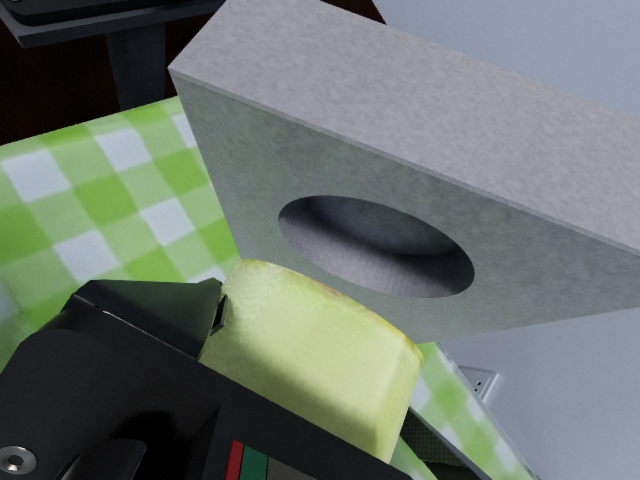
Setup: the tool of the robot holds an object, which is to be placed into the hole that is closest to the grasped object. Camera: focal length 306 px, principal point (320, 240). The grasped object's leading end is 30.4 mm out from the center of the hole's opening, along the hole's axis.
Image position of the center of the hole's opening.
(367, 256)

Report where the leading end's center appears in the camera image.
(324, 315)

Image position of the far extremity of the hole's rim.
(355, 283)

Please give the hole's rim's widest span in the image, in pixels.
205 px

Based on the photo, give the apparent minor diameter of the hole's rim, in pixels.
84 px

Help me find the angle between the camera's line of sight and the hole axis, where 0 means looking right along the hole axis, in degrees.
66.5°

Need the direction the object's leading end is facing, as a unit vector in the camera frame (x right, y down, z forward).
[0.46, -0.80, 0.39]

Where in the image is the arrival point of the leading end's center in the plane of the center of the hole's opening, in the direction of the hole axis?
(347, 252)

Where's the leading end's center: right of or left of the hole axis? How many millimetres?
Left, 8.8 mm

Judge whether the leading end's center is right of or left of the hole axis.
Left

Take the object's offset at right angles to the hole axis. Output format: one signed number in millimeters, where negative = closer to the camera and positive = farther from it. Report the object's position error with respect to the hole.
3.2

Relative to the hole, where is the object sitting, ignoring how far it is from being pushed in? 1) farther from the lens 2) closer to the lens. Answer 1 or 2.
1

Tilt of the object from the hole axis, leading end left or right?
Right

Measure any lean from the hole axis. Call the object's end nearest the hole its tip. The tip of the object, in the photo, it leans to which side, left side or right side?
right

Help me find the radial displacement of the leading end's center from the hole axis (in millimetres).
9.4 mm

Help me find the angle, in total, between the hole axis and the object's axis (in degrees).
6.3°
